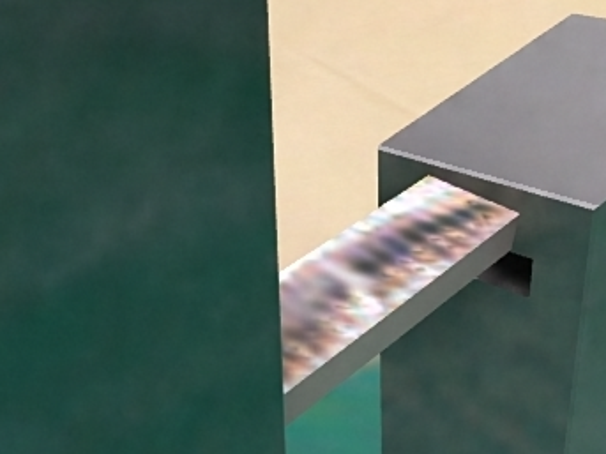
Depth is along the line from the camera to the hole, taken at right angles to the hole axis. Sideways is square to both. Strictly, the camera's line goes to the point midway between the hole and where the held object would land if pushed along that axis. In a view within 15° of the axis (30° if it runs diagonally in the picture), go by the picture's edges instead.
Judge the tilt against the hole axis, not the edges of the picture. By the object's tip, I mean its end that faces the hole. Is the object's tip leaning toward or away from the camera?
It's leaning away from the camera.

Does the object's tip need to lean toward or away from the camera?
It needs to lean toward the camera.

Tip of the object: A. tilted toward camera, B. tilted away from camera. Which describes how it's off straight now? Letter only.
B

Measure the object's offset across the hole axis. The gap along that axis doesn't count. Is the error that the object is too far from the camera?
No

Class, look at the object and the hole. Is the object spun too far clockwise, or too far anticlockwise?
clockwise

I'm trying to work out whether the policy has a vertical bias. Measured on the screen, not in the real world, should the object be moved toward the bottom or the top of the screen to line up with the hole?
Bottom

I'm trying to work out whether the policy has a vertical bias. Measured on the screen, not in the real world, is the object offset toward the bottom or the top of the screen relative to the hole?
Top
